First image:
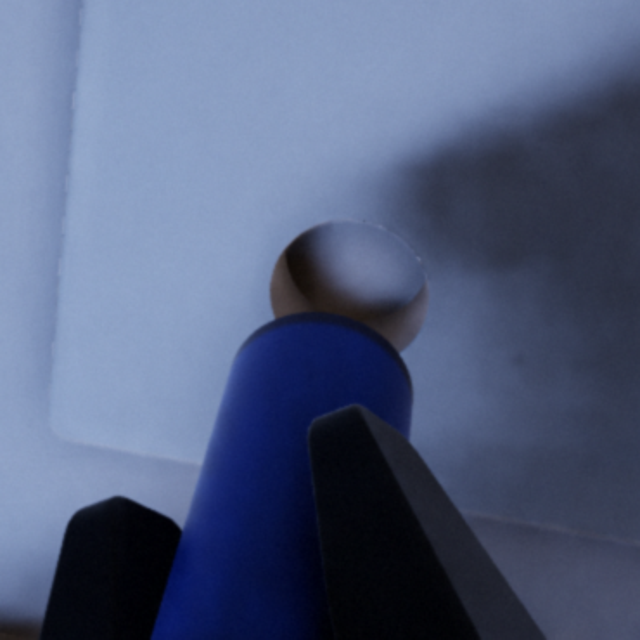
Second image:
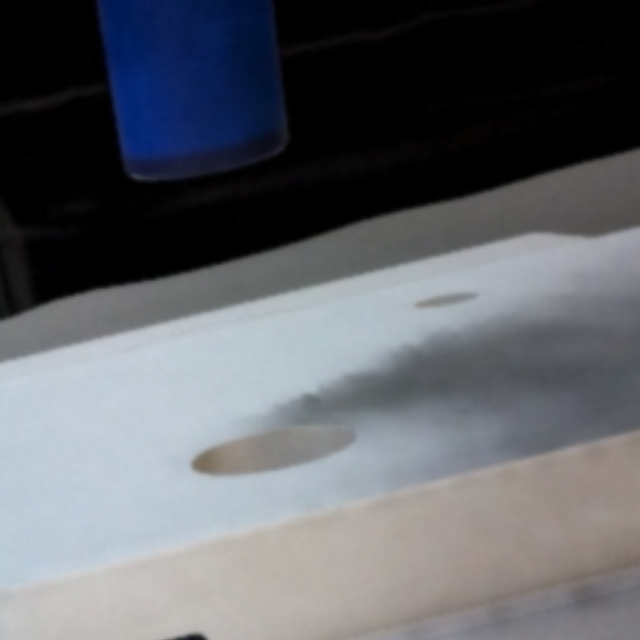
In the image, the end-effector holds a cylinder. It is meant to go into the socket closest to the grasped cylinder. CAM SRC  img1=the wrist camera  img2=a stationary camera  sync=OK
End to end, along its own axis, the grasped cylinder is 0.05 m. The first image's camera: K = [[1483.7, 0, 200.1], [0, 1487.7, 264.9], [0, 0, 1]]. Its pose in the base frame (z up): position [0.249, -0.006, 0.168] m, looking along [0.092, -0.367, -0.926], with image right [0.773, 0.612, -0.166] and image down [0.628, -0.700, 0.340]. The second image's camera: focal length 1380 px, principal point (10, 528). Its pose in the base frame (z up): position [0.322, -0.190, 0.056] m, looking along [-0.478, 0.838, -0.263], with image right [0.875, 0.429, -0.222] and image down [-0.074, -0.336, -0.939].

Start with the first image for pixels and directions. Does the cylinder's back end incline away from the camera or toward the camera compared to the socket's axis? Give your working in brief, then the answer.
Leading end at (320, 389)
30 mm back along its center line: (274, 619)
If it were straight, that would be at (280, 571)
The difference has a component of 51.3 px away from the camera
At about 12.3 px/mm, that's 51.3 / 12.3 = 4.2 mm
Its back end leans asin(4.2 / 30) = 8° that way, so its leading end points toward the camera
Final answer: away

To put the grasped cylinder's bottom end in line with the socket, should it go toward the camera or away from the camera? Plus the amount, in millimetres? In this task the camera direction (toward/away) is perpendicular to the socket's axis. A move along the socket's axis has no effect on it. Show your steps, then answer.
The first image: leading end at (320, 389), socket at (349, 295)
The second image: leading end at (206, 159), socket at (272, 448)
Let g be the gap along the axis, d the offset away from the first image's camera, and s the offset to the right in the first image
s ≈ -0.8 mm
In the first image it looks 8.5 mm out along the axis: 0.37 g + 0.93 d + 0.01 s = 8.5
In the second image it looks 29.3 mm out along the axis: 0.97 g - 0.24 d + 0.05 s = 29.3
Solving: g = 29.6 mm, d = -2.6 mm
Final answer: away, 2.6 mm
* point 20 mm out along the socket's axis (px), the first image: (333, 371)
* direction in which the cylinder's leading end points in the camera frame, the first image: [0.18, -0.47, 0.87]
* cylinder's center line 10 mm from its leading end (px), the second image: (191, 55)
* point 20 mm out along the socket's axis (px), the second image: (237, 255)
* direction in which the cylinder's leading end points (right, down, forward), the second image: [0.20, 0.90, 0.39]
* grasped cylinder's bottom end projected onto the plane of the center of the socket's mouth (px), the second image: (258, 445)
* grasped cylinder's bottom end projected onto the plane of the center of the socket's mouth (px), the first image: (345, 272)

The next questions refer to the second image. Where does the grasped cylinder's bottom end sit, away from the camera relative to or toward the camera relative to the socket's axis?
away
